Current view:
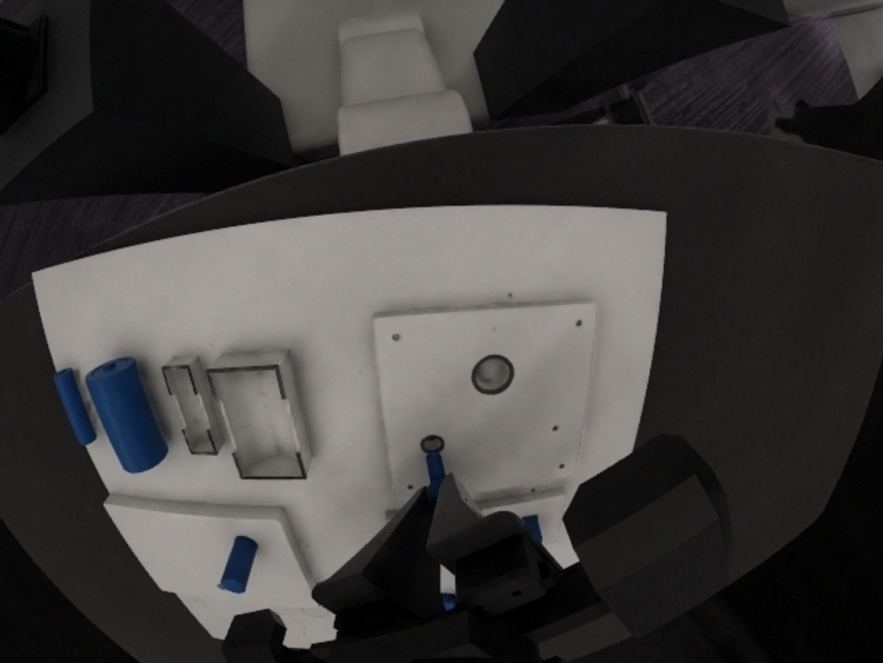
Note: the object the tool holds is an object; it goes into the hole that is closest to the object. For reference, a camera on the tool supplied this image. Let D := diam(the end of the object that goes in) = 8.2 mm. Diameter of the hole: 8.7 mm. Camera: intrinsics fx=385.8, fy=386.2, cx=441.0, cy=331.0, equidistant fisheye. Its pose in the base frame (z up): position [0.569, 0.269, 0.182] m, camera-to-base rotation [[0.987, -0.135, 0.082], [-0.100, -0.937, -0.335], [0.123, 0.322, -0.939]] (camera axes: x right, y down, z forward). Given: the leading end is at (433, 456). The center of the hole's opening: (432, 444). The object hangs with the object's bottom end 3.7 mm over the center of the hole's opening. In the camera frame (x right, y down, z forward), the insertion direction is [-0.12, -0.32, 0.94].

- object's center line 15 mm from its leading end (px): (438, 478)
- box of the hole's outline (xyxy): [424, 437, 440, 451]
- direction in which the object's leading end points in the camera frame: [-0.17, -0.50, 0.85]
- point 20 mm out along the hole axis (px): (436, 468)
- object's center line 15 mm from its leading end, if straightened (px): (436, 474)
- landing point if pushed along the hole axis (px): (432, 452)
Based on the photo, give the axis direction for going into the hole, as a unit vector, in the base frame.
[0.00, 0.00, -1.00]
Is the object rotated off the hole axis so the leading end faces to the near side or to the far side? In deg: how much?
near side, 12 degrees
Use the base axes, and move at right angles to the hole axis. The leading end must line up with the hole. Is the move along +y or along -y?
+y
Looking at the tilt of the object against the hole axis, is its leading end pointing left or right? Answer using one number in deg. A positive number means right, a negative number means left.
-1
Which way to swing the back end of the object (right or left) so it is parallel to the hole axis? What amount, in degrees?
left, 1 degree
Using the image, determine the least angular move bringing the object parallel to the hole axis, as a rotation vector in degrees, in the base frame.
[-12, -2, 0]
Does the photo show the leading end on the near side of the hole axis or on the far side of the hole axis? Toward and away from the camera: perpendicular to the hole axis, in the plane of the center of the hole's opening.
far side
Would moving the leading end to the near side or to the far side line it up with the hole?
near side
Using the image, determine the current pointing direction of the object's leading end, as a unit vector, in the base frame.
[-0.03, 0.20, -0.98]
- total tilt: 12 degrees
